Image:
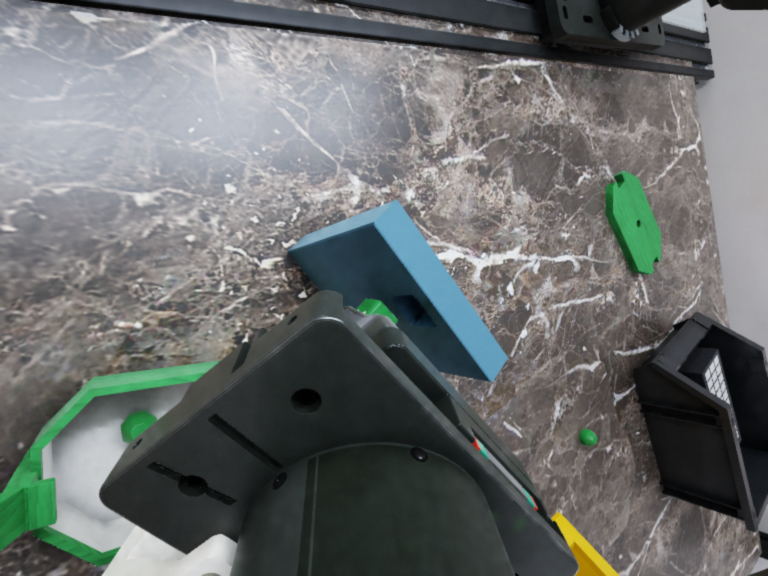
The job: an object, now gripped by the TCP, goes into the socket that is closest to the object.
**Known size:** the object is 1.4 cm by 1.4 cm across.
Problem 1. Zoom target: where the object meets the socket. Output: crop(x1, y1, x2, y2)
crop(320, 220, 460, 360)
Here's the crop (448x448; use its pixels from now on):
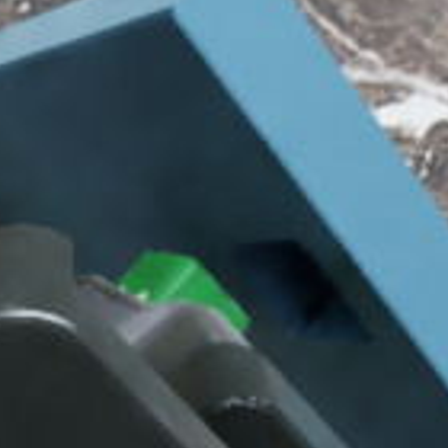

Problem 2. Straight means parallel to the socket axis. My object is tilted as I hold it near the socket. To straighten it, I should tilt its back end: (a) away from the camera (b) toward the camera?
b

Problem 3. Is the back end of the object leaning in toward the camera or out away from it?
away

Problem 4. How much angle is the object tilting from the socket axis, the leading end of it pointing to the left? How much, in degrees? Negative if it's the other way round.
0

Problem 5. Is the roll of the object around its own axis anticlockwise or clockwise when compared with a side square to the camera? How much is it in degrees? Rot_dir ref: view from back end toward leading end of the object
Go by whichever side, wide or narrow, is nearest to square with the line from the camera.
25° clockwise

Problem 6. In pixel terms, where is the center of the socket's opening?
(296, 292)

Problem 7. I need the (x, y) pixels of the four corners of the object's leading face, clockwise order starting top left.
(148, 245), (193, 253), (255, 323), (207, 310)

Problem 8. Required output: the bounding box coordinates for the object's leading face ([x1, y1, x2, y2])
[148, 245, 255, 323]

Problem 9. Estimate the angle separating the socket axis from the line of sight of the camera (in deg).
64

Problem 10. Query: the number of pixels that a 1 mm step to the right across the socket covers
7.1

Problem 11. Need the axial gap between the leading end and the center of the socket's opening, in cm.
0.73

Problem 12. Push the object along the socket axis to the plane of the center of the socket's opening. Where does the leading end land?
(231, 248)

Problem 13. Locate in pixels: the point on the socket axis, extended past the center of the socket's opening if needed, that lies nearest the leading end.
(266, 328)
